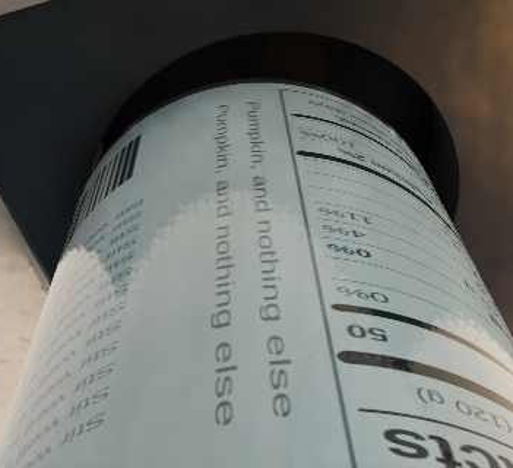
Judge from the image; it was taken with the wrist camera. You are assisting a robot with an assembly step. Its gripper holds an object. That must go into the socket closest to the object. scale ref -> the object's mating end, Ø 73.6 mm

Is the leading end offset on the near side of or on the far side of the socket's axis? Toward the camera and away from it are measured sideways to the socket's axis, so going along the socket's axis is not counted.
Far side
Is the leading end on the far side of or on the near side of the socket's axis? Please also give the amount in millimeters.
Far side, 6.9 mm
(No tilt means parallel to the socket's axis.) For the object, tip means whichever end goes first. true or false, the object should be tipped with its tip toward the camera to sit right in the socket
true
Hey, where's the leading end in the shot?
[260, 256]
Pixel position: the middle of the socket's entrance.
[278, 206]
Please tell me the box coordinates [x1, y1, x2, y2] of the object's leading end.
[72, 78, 441, 404]
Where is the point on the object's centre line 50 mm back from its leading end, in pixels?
[273, 412]
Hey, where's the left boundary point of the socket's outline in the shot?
[93, 227]
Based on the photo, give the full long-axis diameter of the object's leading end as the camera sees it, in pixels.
369 px
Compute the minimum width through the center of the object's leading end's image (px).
325 px
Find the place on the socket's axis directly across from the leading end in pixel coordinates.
[280, 225]
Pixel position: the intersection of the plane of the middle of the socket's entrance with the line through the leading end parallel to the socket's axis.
[258, 236]
